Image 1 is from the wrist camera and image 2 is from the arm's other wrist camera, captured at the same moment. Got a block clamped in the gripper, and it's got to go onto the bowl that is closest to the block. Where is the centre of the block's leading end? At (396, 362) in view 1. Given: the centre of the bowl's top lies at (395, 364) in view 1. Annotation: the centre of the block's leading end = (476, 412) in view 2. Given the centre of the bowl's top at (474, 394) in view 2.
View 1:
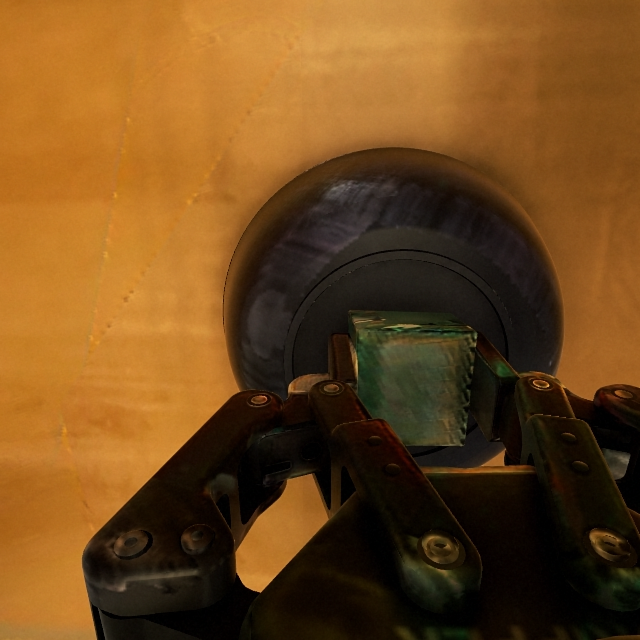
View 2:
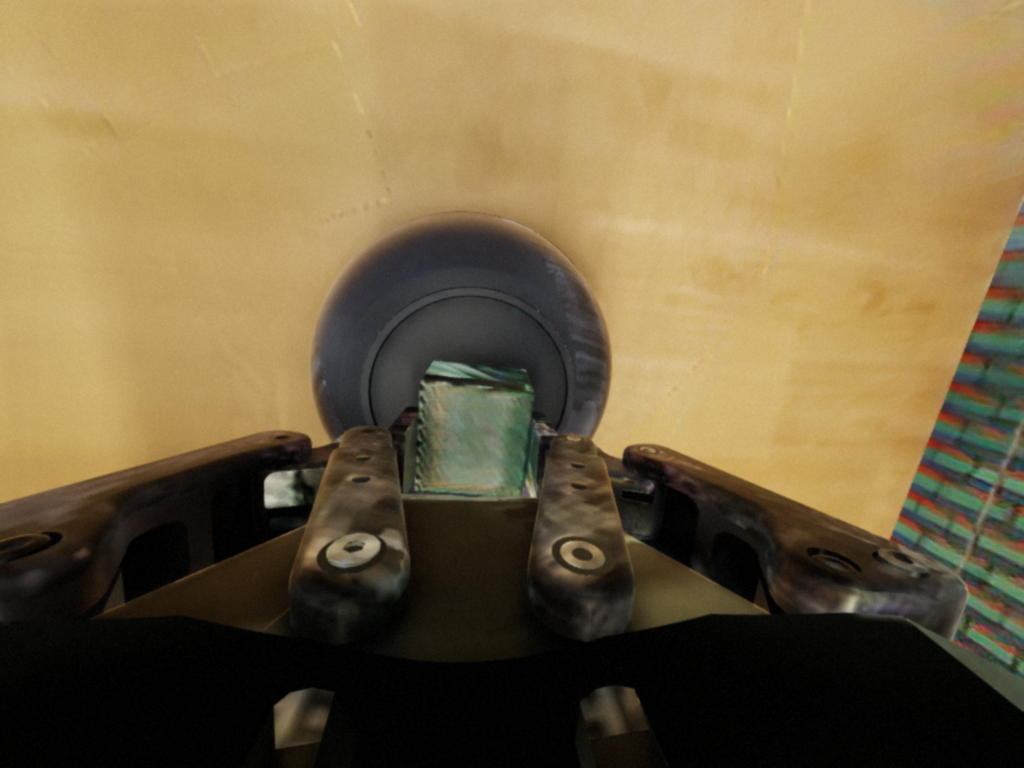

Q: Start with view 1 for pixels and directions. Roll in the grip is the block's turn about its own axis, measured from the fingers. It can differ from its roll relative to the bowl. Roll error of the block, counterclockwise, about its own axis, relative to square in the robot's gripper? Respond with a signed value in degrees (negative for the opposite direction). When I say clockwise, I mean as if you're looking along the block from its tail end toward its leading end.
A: -2
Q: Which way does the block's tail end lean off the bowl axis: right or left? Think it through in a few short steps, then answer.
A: Leading end at (396, 362)
20 mm back along its center line: (406, 382)
If it were straight, that would be at (401, 384)
The difference has a component of 5.3 px right
At about 3.01 px/mm, that's 5.3 / 3.01 = 1.8 mm
Its tail end leans asin(1.8 / 20) = 5° that way, so its leading end points left
=> right
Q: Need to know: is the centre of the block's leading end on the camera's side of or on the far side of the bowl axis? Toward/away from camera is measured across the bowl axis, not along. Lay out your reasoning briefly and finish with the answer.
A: View 1: leading end at (396, 362), bowl at (395, 364)
View 2: leading end at (476, 412), bowl at (474, 394)
Let g be the gap along the axis, d the offset away from view 1's camera, and s the offset to the right in view 1
s ≈ 0.7 mm
In view 1 it looks -0.6 mm out along the axis: 0.38 g + 0.93 d = -0.6
In view 2 it looks 7.4 mm out along the axis: 0.28 g - 0.96 d + 0.02 s = 7.4
Solving: g = 10.1 mm, d = -4.8 mm
=> camera's side
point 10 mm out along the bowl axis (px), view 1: (397, 374)
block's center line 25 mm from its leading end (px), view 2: (474, 437)
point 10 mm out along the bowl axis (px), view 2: (476, 401)
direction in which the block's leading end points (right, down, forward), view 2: [-0.07, -0.27, 0.96]
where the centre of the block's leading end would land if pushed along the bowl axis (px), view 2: (475, 404)
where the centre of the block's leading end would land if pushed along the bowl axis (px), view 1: (394, 352)
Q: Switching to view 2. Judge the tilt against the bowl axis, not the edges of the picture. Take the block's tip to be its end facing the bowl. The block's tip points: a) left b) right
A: b
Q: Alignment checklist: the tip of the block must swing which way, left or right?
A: left
